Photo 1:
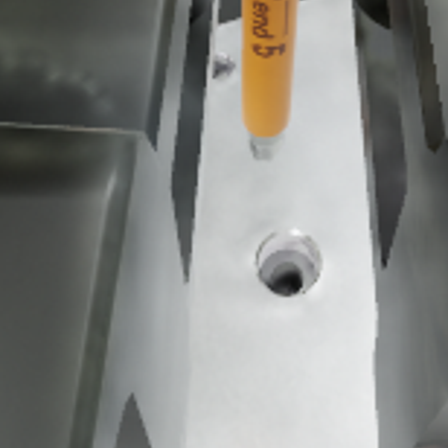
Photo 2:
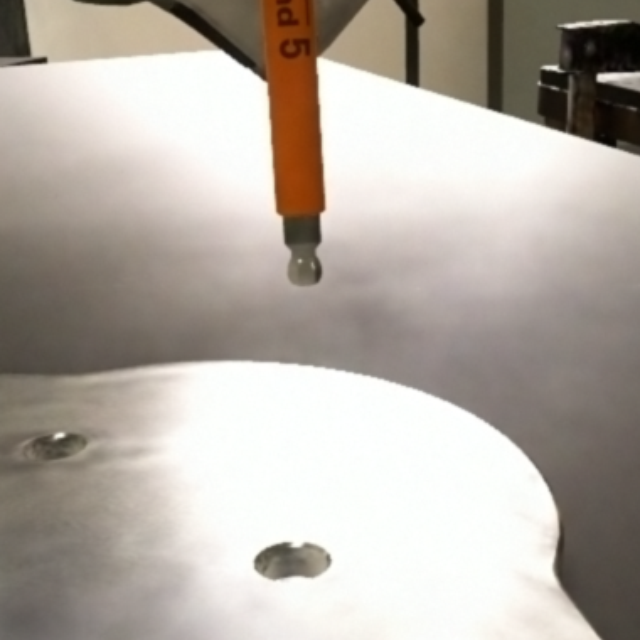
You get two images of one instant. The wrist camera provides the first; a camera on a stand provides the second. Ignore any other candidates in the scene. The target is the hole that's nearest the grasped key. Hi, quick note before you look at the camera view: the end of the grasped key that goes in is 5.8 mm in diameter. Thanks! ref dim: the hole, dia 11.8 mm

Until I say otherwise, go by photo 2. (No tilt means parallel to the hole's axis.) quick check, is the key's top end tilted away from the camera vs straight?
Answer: yes

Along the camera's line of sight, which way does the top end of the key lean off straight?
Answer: Away from the camera

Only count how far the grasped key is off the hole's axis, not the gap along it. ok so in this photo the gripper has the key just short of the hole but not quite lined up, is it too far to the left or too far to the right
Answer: too far to the right

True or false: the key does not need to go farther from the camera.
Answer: True

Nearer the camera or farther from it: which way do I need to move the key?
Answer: Nearer the camera.
